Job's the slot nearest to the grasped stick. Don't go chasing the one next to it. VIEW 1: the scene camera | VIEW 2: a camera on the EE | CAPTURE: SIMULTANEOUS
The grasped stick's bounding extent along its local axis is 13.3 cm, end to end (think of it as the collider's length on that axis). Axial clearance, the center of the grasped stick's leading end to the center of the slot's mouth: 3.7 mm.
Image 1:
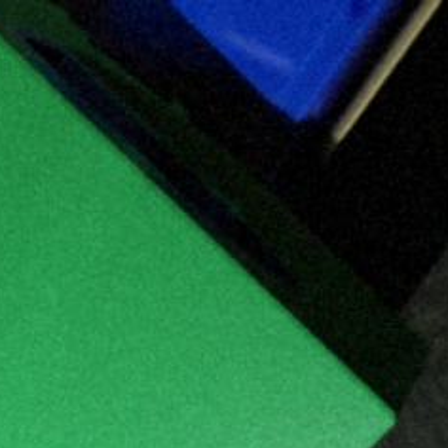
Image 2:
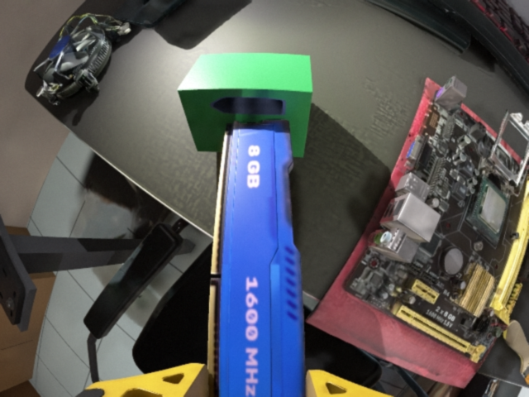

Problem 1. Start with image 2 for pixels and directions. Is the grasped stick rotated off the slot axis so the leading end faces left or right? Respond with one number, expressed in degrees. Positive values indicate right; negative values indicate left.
-7
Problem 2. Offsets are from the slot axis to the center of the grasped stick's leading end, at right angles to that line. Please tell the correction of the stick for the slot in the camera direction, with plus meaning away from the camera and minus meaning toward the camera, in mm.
-7 mm
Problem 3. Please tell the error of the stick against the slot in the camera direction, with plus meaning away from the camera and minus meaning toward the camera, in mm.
+7 mm
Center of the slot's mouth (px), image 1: [172, 168]
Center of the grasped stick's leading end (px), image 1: [185, 117]
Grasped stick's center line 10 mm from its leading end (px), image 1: [232, 46]
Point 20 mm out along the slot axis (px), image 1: [291, 28]
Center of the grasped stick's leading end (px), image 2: [257, 122]
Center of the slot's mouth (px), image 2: [246, 105]
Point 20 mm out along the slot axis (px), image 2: [239, 131]
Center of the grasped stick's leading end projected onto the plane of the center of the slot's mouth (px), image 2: [258, 118]
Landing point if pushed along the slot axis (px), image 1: [165, 140]
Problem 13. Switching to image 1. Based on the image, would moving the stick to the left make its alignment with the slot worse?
Yes
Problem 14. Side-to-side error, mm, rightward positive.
-2 mm
